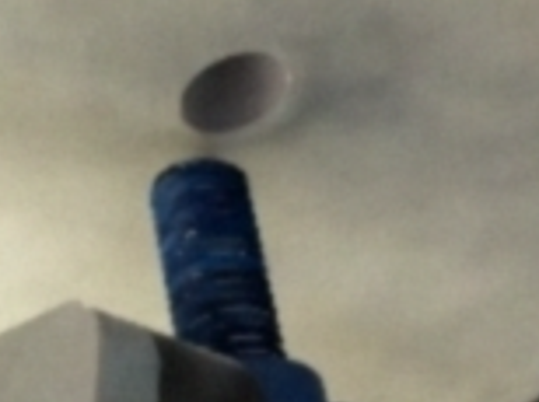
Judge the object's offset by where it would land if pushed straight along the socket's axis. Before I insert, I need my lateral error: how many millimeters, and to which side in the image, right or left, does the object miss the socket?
6 mm, left

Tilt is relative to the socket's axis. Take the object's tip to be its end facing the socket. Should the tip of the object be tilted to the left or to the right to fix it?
The tip should be tilted to the left.

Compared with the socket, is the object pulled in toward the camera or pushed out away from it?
Pushed out

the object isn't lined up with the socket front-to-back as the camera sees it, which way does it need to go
forward, toward the camera
